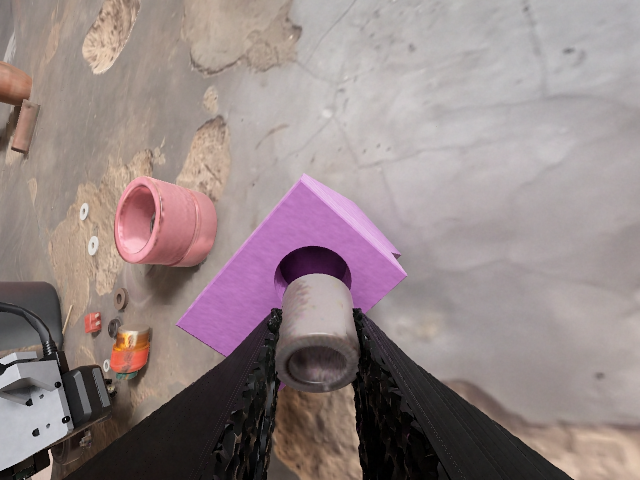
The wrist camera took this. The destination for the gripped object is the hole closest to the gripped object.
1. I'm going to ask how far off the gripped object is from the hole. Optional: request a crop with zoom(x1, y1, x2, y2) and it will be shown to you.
zoom(190, 200, 390, 400)
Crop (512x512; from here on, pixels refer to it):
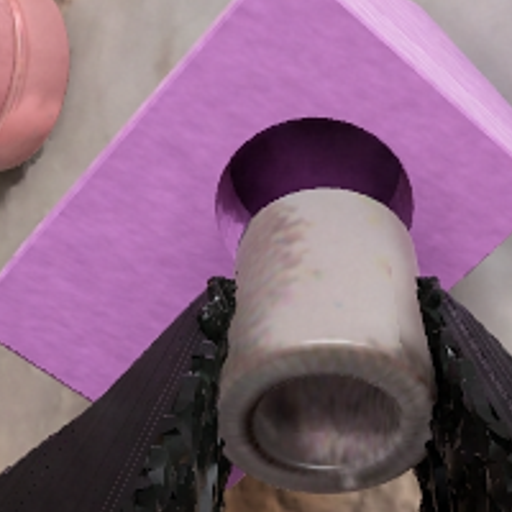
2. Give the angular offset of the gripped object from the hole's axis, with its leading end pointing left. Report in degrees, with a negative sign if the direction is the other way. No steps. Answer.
0
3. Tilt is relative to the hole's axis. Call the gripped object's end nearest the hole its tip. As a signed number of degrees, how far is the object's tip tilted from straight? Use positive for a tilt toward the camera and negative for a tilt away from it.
+9°
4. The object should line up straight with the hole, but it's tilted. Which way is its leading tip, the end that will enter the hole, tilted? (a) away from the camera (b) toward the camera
b
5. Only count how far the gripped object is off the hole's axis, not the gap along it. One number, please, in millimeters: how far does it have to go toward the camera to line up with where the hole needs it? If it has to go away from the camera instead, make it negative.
+5.2 mm
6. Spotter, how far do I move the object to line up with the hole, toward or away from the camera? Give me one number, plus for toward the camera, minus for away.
+5.2 mm
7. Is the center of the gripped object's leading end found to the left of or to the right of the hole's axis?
right
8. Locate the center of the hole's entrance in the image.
(314, 210)
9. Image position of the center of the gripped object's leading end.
(325, 258)
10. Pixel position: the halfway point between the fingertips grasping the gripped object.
(326, 317)
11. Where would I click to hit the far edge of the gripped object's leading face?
(325, 323)
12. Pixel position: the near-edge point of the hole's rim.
(314, 117)
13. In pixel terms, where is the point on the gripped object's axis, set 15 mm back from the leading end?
(326, 333)
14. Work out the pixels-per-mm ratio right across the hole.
6.2
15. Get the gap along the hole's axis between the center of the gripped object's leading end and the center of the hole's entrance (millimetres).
5.9
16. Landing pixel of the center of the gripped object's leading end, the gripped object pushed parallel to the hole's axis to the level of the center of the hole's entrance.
(325, 238)
